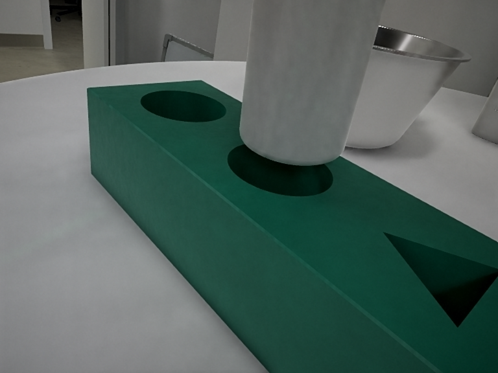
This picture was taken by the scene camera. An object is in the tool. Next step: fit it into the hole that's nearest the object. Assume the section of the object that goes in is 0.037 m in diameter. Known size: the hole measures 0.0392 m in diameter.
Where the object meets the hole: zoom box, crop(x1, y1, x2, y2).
crop(200, 0, 480, 280)
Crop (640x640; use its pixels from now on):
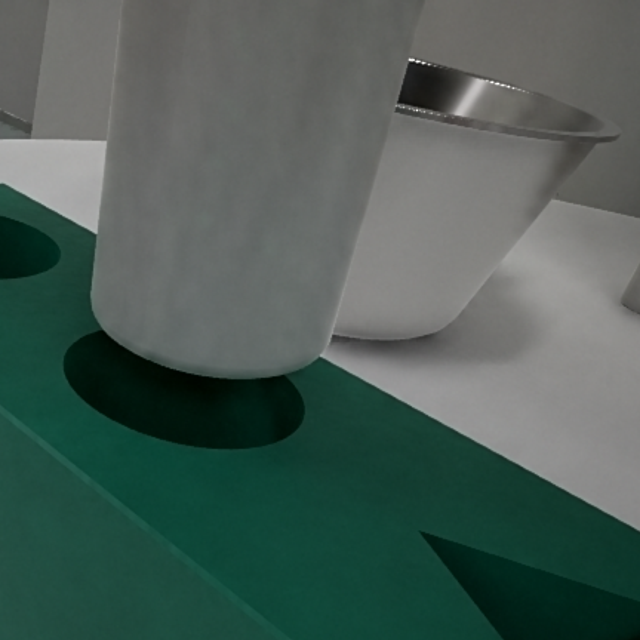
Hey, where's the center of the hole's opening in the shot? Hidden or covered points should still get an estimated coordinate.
(184, 380)
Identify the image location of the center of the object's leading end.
(207, 325)
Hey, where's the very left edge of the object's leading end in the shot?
(94, 304)
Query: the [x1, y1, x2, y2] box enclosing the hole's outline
[62, 326, 304, 449]
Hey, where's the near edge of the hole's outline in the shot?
(168, 441)
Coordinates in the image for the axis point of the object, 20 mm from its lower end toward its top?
(232, 199)
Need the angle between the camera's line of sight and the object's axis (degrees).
65
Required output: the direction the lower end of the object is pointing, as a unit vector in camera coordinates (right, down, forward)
[-0.11, 0.83, 0.54]
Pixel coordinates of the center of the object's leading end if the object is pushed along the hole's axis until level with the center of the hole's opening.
(193, 380)
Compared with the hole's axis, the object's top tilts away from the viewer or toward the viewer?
Toward
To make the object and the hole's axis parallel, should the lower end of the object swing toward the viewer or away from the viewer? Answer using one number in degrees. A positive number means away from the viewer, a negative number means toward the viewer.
-3
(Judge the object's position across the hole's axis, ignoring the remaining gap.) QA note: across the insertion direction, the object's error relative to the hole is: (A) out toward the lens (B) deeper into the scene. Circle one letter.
B
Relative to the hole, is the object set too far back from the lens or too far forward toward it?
Too far back from the lens, 0.9 mm.
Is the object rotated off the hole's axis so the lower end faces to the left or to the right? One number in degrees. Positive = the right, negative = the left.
+3
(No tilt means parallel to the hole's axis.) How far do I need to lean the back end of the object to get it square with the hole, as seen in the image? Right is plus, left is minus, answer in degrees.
3°
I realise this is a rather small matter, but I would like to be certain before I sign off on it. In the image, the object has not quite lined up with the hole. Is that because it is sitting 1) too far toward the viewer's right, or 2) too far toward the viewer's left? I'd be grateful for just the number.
1
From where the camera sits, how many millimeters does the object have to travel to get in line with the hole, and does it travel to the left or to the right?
1.4 mm, to the left
